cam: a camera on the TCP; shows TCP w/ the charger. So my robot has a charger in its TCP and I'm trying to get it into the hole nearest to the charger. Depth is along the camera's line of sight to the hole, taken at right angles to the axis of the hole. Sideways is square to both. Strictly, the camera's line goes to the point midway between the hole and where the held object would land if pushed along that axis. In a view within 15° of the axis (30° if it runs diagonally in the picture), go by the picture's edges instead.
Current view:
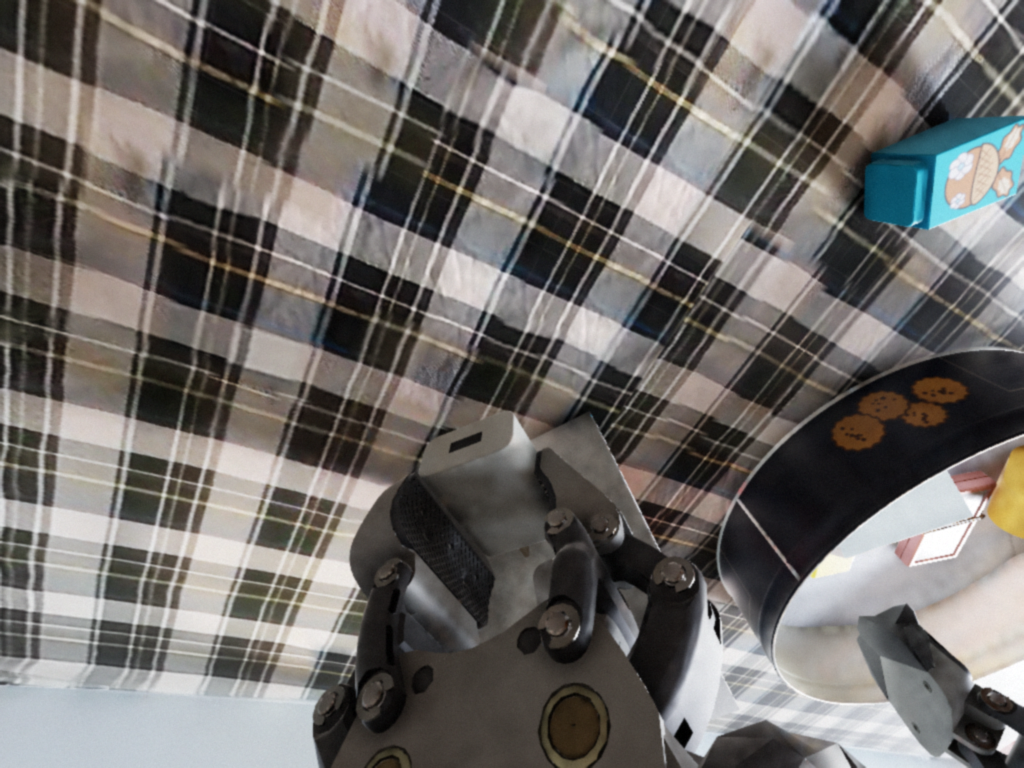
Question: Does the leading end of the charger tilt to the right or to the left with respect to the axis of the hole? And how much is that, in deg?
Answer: 1° left
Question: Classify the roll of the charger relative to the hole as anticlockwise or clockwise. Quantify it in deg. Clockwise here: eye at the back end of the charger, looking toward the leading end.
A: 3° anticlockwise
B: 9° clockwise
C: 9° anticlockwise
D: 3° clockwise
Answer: B
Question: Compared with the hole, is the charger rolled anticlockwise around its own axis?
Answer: no
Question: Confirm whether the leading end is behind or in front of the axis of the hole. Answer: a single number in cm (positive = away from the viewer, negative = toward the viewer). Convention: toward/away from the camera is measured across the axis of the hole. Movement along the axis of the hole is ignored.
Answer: 1.86
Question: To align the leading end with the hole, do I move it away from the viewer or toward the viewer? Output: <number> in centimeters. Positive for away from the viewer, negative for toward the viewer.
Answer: -1.86
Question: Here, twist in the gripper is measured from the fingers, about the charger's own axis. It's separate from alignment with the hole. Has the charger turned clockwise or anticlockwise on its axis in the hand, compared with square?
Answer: clockwise
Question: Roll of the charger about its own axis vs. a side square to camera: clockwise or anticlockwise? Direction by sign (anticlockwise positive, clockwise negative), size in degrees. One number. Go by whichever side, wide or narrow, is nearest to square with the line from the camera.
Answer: -28
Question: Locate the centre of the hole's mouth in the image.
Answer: (579, 572)
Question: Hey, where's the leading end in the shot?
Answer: (541, 548)
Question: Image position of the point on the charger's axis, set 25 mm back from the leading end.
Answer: (514, 511)
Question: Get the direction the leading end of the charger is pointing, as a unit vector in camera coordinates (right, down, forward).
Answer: [0.45, 0.76, 0.47]
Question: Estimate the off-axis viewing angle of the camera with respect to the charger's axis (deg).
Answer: 43
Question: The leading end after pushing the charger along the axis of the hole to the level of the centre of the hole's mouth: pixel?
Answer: (544, 552)
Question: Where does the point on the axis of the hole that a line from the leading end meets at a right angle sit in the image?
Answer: (576, 568)
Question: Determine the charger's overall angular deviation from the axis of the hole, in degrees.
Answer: 1
